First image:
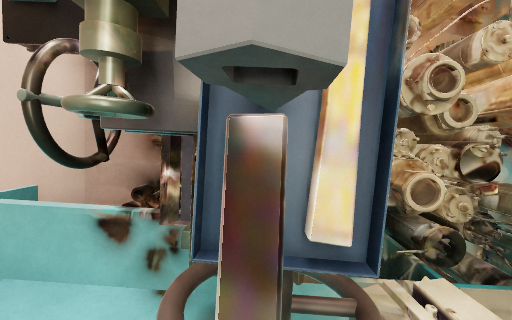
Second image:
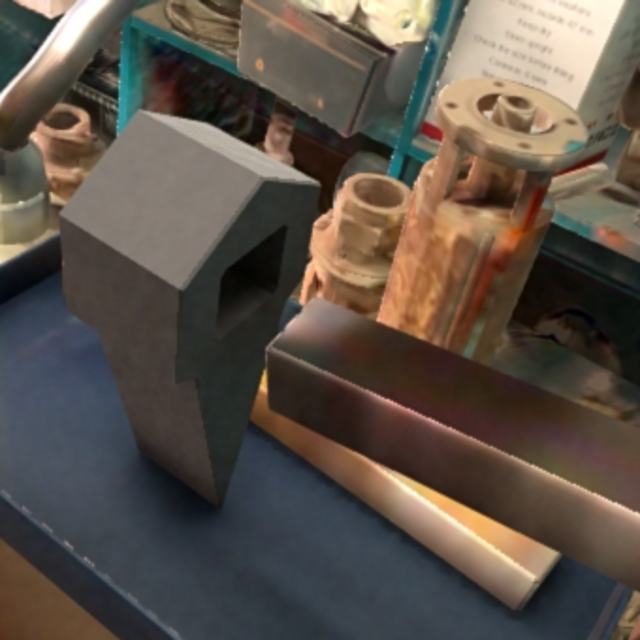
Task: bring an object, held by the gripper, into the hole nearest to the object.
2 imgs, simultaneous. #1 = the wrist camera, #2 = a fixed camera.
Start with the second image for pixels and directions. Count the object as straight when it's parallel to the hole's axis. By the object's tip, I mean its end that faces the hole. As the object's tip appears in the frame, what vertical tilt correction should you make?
Tip tilted up
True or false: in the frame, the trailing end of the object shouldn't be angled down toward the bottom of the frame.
False
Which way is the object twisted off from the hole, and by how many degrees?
Counterclockwise, 2°
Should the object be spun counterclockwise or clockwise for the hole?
Clockwise
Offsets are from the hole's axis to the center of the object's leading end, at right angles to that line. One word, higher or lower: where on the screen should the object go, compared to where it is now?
higher
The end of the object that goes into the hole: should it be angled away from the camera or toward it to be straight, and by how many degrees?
Toward the camera, 5°
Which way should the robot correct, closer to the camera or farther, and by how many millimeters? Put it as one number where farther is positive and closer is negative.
-6.3 mm
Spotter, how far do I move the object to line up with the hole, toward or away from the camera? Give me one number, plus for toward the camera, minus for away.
+6.3 mm
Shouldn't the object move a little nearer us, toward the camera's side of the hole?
Yes
